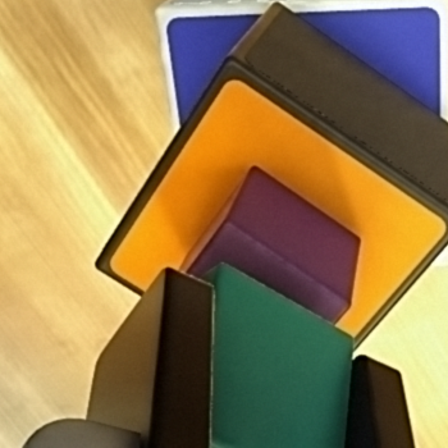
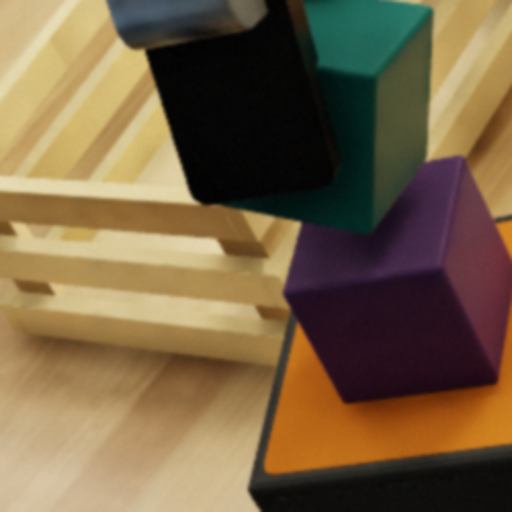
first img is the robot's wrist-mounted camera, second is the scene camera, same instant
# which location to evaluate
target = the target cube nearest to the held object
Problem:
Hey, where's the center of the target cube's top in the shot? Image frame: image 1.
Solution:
[247, 316]
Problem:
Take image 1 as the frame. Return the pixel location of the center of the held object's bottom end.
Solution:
[241, 329]
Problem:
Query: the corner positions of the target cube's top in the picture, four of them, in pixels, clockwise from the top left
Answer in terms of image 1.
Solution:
[224, 218], [354, 306], [268, 403], [145, 325]
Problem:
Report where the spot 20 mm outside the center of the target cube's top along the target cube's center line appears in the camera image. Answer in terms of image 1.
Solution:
[221, 389]
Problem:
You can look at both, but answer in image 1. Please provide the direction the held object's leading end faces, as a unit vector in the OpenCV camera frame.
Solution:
[0.10, -0.76, 0.64]
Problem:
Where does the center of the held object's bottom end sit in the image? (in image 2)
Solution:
[318, 182]
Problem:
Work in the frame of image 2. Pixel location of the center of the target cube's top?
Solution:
[372, 222]
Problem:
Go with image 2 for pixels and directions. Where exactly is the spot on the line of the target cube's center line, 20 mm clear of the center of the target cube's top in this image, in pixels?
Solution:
[321, 122]
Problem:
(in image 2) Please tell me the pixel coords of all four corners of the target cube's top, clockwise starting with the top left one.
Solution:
[309, 180], [465, 150], [441, 268], [278, 294]
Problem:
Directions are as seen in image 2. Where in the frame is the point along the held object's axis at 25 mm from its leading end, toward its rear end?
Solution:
[320, 26]
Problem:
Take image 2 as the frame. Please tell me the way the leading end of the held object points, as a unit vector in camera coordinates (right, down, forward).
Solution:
[0.06, 0.86, 0.50]
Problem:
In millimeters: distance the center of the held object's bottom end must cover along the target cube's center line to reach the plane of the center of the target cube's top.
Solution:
10.5 mm
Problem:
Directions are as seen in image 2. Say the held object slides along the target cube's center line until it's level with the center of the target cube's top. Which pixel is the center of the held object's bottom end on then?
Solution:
[344, 233]
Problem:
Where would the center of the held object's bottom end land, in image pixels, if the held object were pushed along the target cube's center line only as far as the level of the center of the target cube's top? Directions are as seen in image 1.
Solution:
[253, 294]
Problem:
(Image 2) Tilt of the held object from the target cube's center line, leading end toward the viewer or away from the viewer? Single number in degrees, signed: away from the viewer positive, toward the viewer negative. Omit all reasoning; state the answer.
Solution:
-4
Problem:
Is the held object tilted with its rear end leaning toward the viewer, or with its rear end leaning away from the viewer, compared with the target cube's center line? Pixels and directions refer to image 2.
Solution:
away
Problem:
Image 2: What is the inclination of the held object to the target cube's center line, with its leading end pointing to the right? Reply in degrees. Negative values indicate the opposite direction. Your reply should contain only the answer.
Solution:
-24
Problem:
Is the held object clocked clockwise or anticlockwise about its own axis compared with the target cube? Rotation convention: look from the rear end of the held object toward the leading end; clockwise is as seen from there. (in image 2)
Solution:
clockwise
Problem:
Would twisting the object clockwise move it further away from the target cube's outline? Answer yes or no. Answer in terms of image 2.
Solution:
Yes
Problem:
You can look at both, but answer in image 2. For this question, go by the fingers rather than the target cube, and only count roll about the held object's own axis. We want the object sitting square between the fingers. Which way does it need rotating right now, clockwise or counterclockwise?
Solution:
It needs rotating counterclockwise, by 7°.
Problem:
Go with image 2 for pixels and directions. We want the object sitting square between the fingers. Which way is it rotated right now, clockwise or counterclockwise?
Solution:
Right now it's rotated clockwise, by 7°.
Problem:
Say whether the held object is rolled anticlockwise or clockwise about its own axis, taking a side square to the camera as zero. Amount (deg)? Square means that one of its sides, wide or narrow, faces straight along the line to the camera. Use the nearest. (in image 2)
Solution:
clockwise, 21 degrees
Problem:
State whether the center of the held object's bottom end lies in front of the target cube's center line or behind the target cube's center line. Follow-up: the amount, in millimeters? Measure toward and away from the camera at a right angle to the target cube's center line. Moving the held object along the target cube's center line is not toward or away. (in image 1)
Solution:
in front, 4.4 mm
